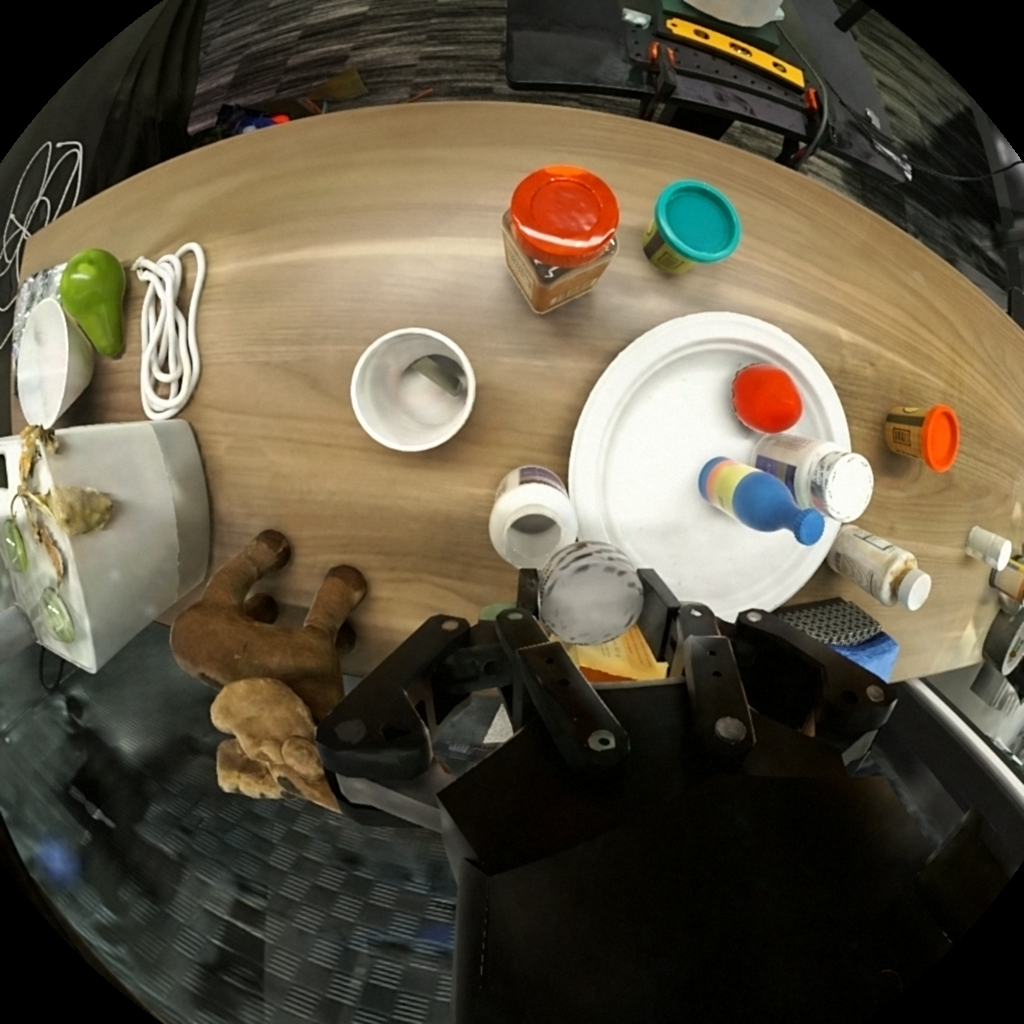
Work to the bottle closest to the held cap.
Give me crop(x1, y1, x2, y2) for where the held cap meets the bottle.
crop(440, 450, 670, 680)
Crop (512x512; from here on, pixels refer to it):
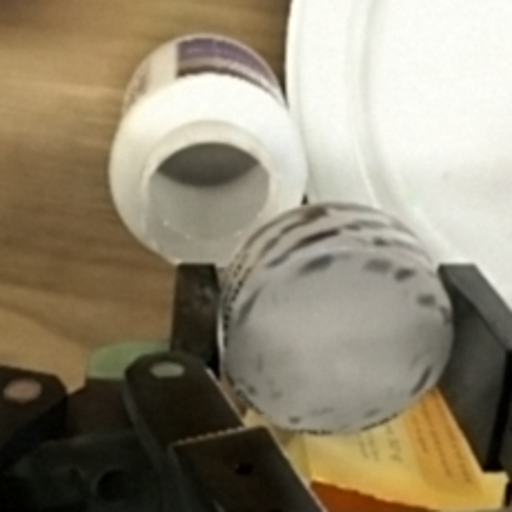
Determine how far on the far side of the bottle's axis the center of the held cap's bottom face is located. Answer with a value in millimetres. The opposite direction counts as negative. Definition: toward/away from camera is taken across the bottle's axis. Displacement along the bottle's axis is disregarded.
7.9
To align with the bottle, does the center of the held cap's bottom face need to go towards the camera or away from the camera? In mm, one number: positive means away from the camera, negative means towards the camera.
-7.9
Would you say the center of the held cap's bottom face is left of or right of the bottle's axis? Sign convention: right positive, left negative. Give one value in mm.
18.5
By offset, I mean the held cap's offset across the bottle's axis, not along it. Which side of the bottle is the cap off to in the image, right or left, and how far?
Right, 18.5 mm
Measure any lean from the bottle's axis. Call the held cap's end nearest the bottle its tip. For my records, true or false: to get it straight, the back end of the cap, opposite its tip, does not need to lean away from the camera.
True
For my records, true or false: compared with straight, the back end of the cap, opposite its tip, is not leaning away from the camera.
False
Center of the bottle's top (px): (210, 206)
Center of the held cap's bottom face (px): (326, 293)
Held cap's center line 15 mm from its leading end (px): (337, 340)
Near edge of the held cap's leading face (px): (309, 198)
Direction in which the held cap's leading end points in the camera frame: [0.03, -0.37, 0.93]
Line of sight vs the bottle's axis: 20°
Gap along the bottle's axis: 35.7 mm
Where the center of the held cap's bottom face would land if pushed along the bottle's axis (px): (303, 222)
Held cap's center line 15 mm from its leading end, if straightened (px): (338, 332)
